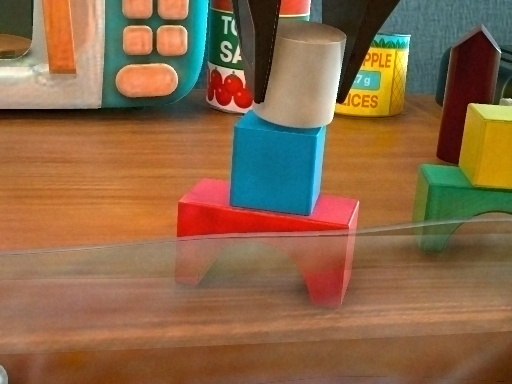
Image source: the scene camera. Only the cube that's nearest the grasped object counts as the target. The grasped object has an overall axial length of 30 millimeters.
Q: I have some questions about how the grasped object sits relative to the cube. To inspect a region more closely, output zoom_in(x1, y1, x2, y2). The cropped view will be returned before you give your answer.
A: zoom_in(190, 0, 400, 210)
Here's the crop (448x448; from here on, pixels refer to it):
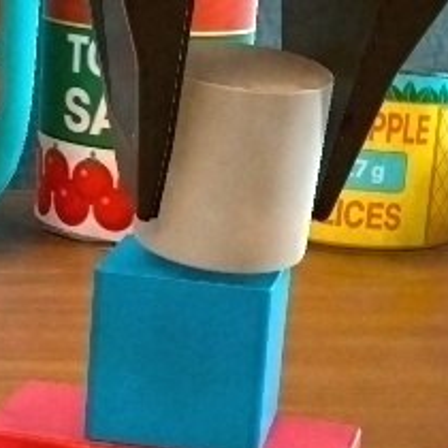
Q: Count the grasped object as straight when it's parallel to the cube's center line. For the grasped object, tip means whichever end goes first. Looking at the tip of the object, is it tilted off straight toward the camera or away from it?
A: Away
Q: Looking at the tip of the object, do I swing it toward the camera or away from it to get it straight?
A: Toward
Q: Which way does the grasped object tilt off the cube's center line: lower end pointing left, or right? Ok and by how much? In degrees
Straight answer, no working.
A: left, 3°
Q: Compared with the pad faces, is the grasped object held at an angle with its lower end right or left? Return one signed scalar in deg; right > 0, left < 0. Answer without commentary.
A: 0
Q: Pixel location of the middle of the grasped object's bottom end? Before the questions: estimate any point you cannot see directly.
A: [218, 241]
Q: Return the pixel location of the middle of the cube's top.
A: [195, 259]
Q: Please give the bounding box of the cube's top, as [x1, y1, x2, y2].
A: [91, 231, 292, 290]
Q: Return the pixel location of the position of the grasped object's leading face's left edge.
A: [132, 230]
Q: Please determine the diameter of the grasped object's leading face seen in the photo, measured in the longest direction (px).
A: 173 px
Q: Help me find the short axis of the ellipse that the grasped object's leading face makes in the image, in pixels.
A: 59 px
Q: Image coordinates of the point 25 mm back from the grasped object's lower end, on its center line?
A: [239, 94]
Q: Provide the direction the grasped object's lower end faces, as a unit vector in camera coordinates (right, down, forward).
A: [-0.12, 0.90, 0.43]
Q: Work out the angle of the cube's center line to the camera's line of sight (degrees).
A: 77°
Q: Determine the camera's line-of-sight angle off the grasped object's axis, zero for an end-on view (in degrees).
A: 70°
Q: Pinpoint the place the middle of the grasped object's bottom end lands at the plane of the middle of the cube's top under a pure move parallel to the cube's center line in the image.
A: [216, 260]
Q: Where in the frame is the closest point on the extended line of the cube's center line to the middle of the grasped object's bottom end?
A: [197, 240]
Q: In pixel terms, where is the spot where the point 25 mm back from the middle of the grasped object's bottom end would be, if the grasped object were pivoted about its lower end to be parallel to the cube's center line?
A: [231, 89]
